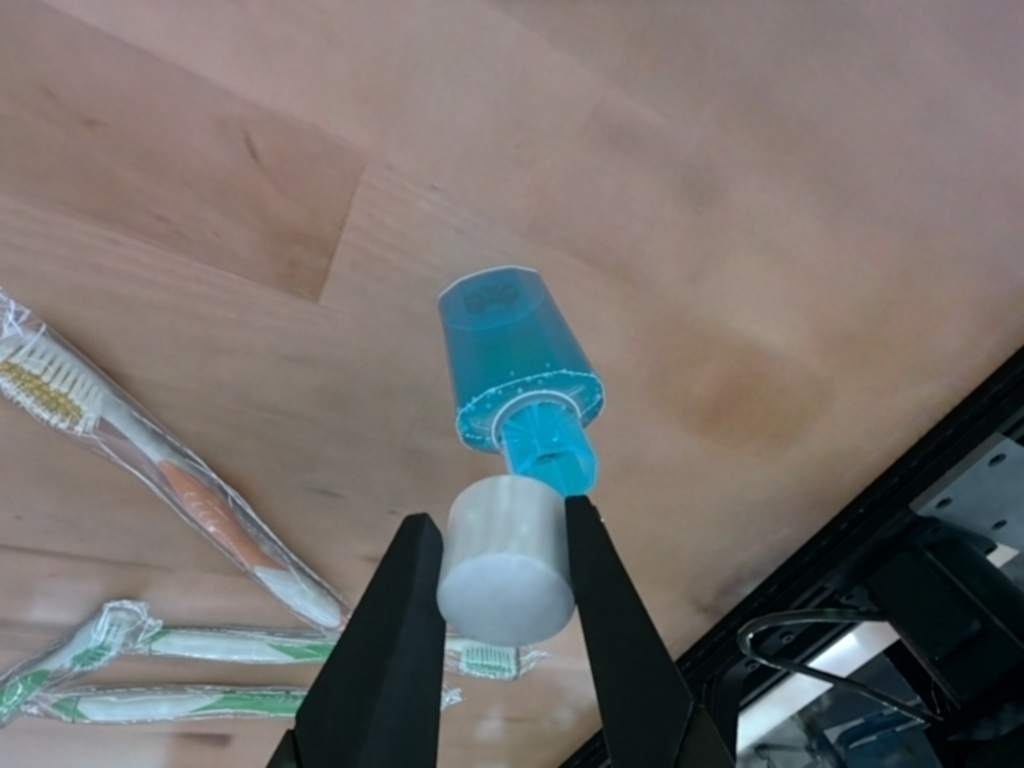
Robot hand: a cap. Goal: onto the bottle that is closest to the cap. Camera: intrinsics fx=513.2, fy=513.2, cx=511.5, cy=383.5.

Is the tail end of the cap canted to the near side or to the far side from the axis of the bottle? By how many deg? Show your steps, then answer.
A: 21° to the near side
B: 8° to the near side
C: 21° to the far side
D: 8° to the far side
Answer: Leading end at [510, 522]
10 mm back along its center line: [508, 564]
If it were straight, that would be at [521, 567]
The difference has a component of 5.0 px to the near side
At about 3.58 px/mm, that's 5.0 / 3.58 = 1.4 mm
Its tail end leans asin(1.4 / 10) = 8° that way, so its leading end points to the far side
Answer: B
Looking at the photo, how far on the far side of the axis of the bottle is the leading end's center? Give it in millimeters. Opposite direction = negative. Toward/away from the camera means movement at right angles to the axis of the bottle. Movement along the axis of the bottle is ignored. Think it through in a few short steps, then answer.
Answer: Leading end at [510, 522], bottle at [555, 478]
Gap along the axis ≈ 7.3 mm
Pushed straight on, it lands at [504, 494]
Its miss has a component of 0.3 px to the far side
Scale that way ≈ 3.48 px/mm
Offset = 0.3 / 3.48 = 0.1 mm
Answer: 0.1
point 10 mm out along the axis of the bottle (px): [568, 517]
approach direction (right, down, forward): [-0.18, -0.56, 0.81]
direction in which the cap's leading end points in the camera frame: [0.04, -0.49, 0.87]
